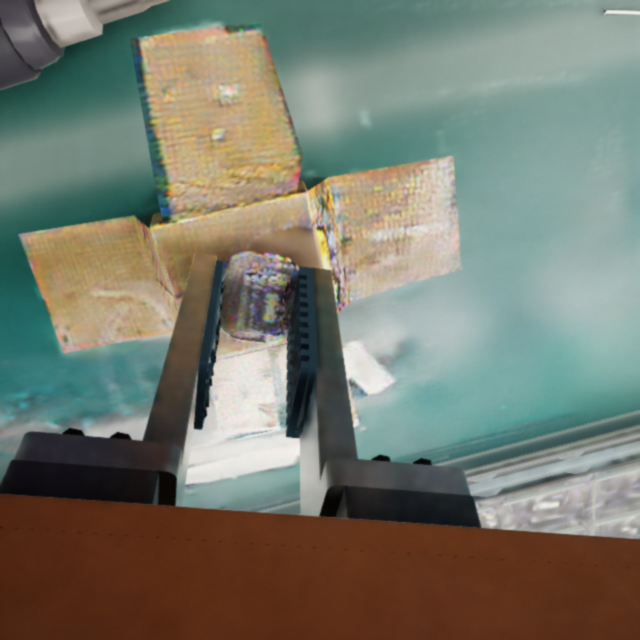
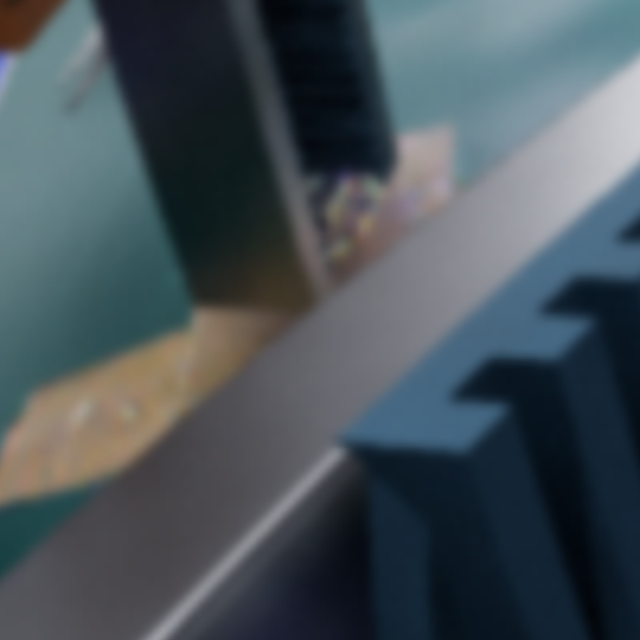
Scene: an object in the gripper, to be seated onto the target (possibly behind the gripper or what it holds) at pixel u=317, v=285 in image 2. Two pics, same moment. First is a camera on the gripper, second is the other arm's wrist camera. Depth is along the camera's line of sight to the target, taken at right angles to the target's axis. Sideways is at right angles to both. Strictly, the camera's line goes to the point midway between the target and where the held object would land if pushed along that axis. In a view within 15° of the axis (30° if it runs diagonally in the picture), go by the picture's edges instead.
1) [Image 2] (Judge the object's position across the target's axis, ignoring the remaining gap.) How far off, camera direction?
2.3 mm too far from the camera.
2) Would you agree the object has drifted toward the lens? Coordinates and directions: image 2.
No
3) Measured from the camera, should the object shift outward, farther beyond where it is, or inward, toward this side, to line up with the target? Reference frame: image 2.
Inward
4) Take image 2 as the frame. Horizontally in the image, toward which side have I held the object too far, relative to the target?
The right.
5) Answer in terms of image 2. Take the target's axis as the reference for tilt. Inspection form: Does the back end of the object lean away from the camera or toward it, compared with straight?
The back end leans 5° toward the camera.
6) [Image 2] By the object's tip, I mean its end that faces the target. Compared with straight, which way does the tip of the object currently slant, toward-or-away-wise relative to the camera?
Away from the camera
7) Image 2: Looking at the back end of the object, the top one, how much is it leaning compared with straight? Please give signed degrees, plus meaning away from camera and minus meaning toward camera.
-5°
